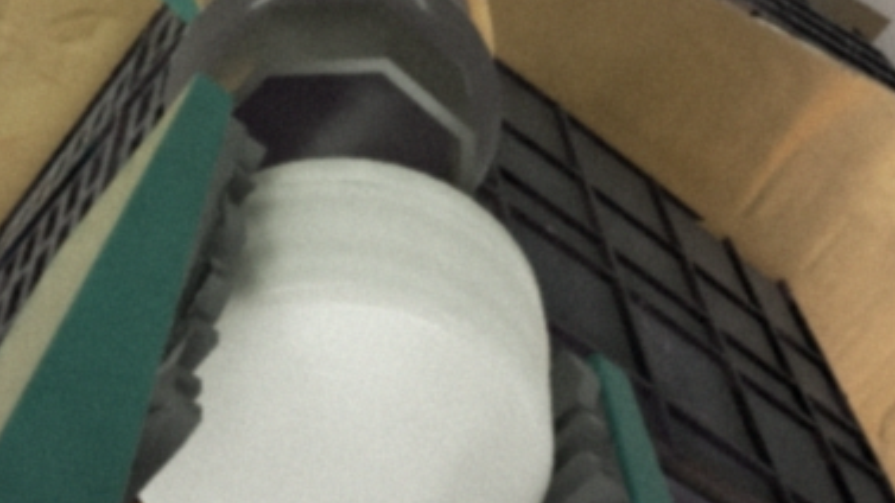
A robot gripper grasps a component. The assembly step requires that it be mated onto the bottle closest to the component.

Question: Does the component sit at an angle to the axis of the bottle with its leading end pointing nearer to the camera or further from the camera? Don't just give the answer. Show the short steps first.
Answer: If it were straight, the component would be seen about 36° from end-on
It's seen about 39° from end-on
Its back end leans 39 - 36 = 3° further from the camera, so its leading end points nearer to the camera
=> nearer
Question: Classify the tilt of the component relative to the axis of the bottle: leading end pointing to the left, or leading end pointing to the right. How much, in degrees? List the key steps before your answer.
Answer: Leading end at (347, 319)
10 mm back along its center line: (338, 390)
If it were straight, that would be at (346, 386)
The difference has a component of 7.8 px to the left
At about 11.28 px/mm, that's 7.8 / 11.28 = 0.7 mm
Its back end leans asin(0.7 / 10) = 4° that way, so its leading end points to the right
=> 4° right
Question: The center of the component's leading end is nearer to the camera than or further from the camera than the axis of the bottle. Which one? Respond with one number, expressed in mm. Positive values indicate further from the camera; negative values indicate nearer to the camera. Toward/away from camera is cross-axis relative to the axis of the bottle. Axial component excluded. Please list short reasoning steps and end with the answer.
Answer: Leading end at (347, 319), bottle at (331, 192)
Gap along the axis ≈ 11.8 mm
Pushed straight on, it lands at (347, 253)
Its miss has a component of 60.1 px further from the camera
Scale that way ≈ 8.31 px/mm
Offset = 60.1 / 8.31 = 7.2 mm
=> 7.2
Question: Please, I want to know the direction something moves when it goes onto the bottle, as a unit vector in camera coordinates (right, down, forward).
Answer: [0.05, -0.44, 0.89]
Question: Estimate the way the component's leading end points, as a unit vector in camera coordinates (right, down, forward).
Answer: [0.11, -0.49, 0.87]
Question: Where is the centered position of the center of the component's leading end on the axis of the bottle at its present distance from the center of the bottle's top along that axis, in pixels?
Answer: (329, 255)
